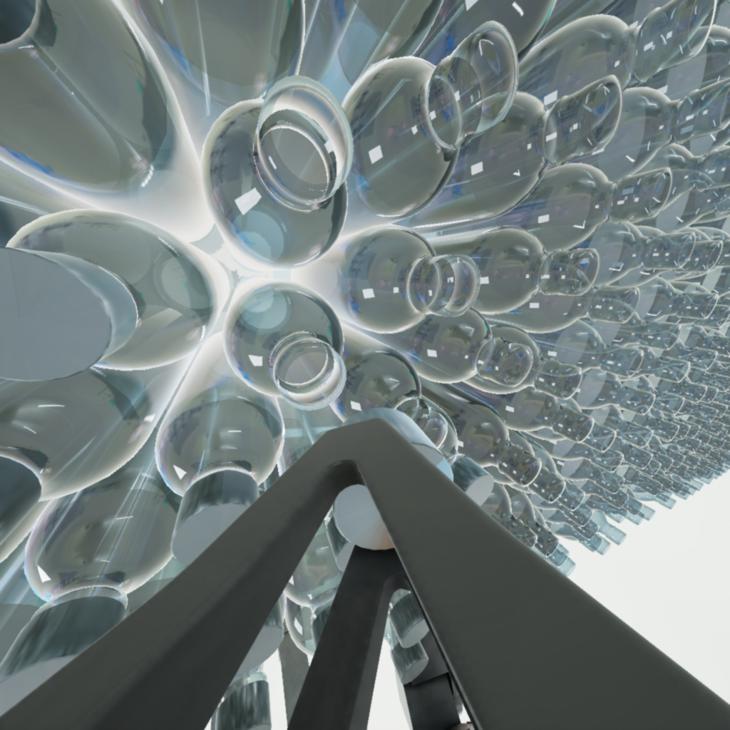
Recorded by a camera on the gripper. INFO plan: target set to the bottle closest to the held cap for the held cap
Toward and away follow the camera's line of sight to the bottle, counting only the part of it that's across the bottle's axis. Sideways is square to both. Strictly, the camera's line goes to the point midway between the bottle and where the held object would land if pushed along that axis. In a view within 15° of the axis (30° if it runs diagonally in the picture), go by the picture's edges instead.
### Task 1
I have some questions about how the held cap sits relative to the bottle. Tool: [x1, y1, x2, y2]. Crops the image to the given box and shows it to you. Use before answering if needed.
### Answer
[200, 330, 430, 560]
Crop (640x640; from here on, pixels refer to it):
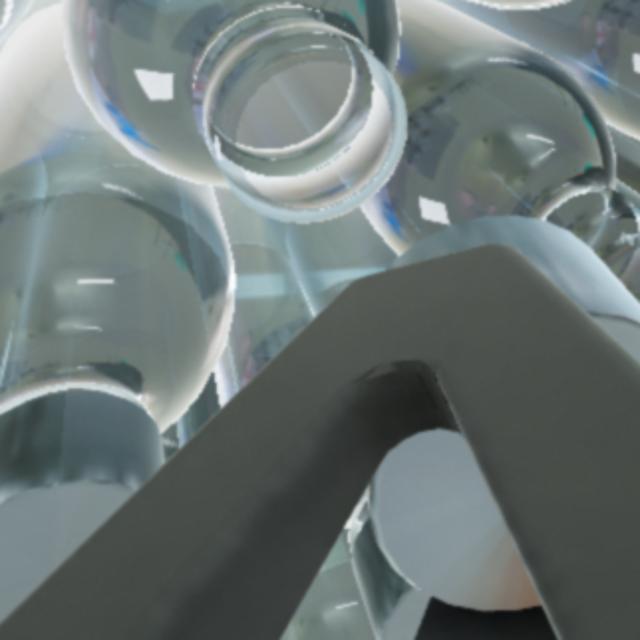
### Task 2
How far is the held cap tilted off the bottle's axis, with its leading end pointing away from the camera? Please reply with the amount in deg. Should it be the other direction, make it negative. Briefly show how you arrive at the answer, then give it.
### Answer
Leading end at (487, 342)
10 mm back along its center line: (520, 412)
If it were straight, that would be at (539, 412)
The difference has a component of 10.6 px towards the camera
At about 7.44 px/mm, that's 10.6 / 7.44 = 1.4 mm
Its back end leans asin(1.4 / 10) = 8° that way, so its leading end points away from the camera
Answer: +8
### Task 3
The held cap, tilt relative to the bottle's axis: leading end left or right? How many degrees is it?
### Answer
8° right
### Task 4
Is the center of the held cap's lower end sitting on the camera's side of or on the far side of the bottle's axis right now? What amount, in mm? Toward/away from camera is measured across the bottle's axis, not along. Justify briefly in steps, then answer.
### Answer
Leading end at (487, 342), bottle at (317, 136)
Gap along the axis ≈ 30.3 mm
Pushed straight on, it lands at (385, 207)
Its miss has a component of 96.9 px away from the camera
Scale that way ≈ 6.55 px/mm
Offset = 96.9 / 6.55 = 14.8 mm
Answer: 14.8 mm to the far side
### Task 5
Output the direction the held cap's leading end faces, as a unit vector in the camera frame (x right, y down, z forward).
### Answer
[-0.25, -0.28, 0.93]
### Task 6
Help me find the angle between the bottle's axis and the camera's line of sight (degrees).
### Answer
26
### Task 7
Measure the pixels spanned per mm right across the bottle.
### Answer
8.1
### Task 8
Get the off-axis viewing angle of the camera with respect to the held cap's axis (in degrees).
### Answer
40
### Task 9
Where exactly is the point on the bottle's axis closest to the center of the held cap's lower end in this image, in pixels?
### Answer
(403, 259)
